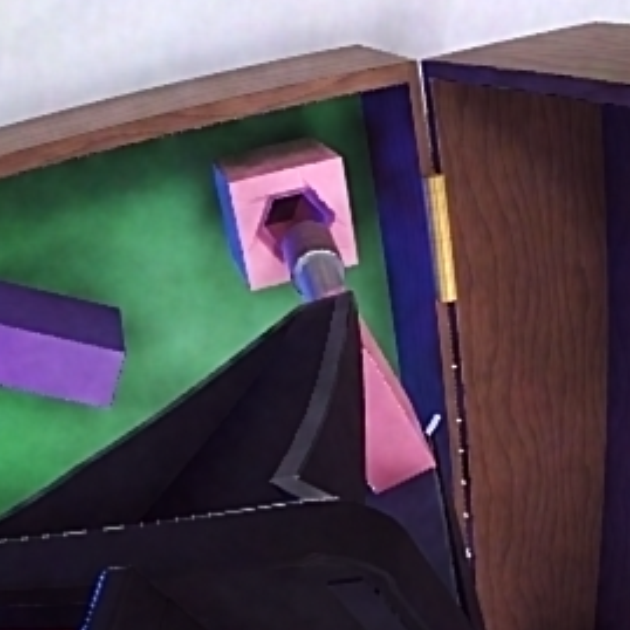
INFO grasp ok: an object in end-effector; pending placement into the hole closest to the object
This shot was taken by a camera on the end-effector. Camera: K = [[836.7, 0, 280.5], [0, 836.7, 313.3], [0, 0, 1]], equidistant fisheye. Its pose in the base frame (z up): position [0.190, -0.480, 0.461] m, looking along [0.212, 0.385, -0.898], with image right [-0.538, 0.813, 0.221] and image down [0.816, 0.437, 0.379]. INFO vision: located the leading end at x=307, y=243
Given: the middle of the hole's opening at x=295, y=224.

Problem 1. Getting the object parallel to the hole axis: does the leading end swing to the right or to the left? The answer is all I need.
left

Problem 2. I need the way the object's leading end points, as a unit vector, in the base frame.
[-0.19, -0.03, -0.98]

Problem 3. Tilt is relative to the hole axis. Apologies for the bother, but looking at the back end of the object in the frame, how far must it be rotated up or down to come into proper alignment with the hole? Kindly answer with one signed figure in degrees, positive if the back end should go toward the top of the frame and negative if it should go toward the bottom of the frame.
+10°

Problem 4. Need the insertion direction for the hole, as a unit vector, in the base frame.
[0.00, 0.00, -1.00]

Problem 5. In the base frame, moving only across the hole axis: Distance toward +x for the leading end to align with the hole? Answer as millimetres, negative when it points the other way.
-1

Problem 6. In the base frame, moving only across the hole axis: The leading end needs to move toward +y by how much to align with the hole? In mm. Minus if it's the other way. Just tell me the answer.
-3

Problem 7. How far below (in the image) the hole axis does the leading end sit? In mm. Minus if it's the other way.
3

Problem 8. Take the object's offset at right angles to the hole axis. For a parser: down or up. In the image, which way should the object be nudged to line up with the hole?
up

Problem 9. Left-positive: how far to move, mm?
1 mm

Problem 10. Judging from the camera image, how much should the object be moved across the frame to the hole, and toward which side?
1 mm toward the left
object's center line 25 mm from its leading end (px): x=329, y=303
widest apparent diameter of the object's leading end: 52 px
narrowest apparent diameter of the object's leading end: 45 px
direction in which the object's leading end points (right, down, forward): [-0.14, -0.54, 0.83]
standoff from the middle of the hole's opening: 5 mm
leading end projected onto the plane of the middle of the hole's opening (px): x=301, y=236
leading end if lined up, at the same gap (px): x=301, y=231
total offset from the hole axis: 3 mm
